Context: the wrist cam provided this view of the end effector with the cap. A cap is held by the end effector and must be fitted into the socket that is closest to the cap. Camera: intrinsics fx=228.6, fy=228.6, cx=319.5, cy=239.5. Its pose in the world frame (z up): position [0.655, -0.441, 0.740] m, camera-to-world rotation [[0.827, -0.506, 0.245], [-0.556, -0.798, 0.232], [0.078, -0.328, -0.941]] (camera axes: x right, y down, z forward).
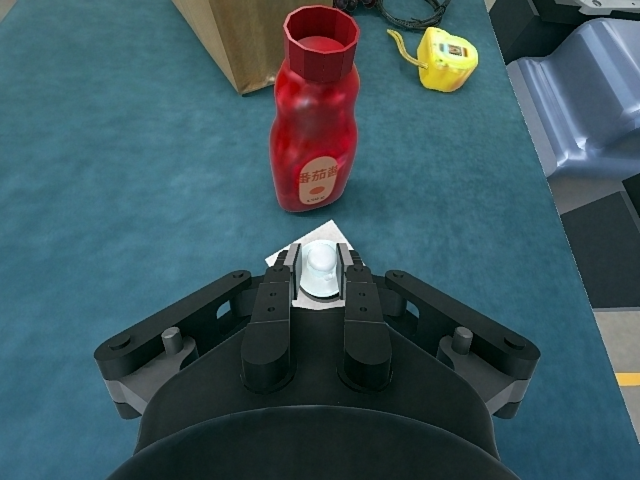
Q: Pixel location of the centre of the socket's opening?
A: [325, 272]
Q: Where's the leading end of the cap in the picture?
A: [322, 270]
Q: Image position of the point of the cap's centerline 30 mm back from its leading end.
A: [322, 258]
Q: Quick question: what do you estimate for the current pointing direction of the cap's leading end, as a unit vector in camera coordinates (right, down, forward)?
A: [0.03, 0.38, 0.92]
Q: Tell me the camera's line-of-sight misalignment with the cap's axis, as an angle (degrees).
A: 15 degrees
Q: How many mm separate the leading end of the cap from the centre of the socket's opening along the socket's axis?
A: Hard to tell when looking along the axis: roughly 0 to 12 mm. A look from the side would settle it.
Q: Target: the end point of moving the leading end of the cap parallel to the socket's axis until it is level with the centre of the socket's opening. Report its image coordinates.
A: [322, 271]
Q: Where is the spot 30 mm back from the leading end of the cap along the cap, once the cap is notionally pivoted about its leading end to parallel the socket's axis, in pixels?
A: [326, 261]
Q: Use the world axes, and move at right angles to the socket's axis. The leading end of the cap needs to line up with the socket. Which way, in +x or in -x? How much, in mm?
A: +x, 1.5 mm
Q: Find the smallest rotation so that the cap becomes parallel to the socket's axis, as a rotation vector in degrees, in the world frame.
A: [6, 3, 0]
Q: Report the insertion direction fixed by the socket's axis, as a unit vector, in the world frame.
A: [0.00, 0.00, -1.00]
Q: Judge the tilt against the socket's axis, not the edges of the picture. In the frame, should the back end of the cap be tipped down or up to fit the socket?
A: down
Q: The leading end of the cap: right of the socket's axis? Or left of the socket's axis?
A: left
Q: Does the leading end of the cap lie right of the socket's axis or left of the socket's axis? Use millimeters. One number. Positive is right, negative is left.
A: -2.3
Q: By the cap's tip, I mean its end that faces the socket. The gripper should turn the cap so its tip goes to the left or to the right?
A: So the tip goes to the left.
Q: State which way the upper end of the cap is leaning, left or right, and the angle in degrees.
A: Left, 6 degrees
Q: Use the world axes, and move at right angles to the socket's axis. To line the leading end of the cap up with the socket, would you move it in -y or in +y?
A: -y
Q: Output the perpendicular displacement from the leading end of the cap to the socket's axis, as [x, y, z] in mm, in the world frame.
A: [1.5, -1.8, 0.0]
